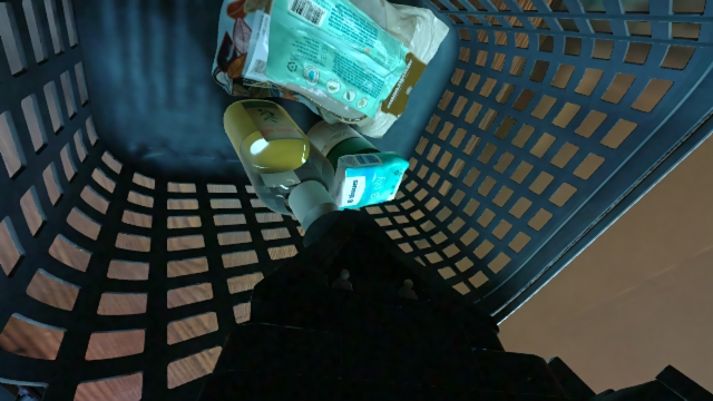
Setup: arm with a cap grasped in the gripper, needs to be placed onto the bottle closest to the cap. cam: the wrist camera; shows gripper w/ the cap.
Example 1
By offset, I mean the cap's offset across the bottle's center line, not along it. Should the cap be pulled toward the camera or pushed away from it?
pushed
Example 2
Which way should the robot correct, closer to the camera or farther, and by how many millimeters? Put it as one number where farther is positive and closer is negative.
+5.0 mm
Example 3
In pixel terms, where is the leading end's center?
x=329, y=231
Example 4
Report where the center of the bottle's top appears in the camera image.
x=322, y=219
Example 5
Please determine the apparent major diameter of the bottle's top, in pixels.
41
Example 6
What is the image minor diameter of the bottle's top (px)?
26
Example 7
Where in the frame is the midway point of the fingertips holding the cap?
x=346, y=238
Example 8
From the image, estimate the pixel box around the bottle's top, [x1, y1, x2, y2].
[303, 203, 340, 235]
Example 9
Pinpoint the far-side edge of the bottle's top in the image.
x=329, y=230
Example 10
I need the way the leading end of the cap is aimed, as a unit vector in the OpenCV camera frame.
[-0.52, -0.59, 0.62]
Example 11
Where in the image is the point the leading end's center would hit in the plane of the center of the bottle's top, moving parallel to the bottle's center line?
x=318, y=216
